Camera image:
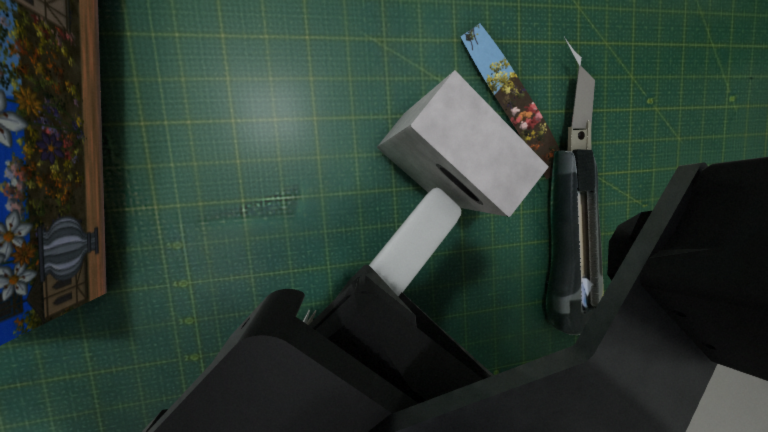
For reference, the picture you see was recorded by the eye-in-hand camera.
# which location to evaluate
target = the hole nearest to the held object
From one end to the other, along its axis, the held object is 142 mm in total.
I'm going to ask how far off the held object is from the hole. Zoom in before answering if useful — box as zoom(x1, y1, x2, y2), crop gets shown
zoom(340, 110, 530, 300)
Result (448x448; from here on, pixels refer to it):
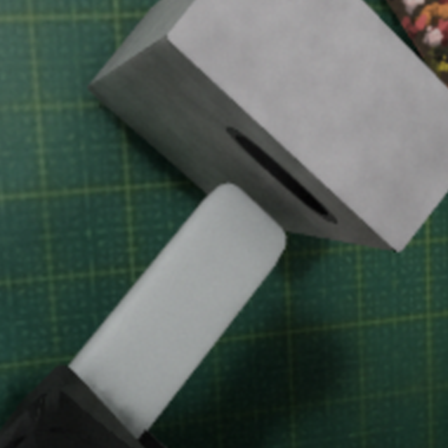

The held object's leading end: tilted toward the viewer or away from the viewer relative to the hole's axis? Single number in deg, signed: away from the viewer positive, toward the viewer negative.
4

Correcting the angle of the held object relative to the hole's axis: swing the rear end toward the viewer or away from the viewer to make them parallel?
Away

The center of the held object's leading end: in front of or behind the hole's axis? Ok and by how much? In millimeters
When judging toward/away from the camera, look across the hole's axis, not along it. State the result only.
15.2 mm behind

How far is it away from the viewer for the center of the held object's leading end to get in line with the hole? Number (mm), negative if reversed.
-15.2

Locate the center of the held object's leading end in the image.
(259, 207)

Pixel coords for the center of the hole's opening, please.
(282, 176)

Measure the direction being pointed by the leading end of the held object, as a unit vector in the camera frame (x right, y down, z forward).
[0.63, -0.77, 0.12]

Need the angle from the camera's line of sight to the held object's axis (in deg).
73

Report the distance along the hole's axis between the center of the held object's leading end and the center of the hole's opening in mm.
4.8 mm

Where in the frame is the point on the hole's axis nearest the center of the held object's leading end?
(268, 193)

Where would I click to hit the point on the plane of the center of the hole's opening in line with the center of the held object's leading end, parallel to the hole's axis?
(272, 191)
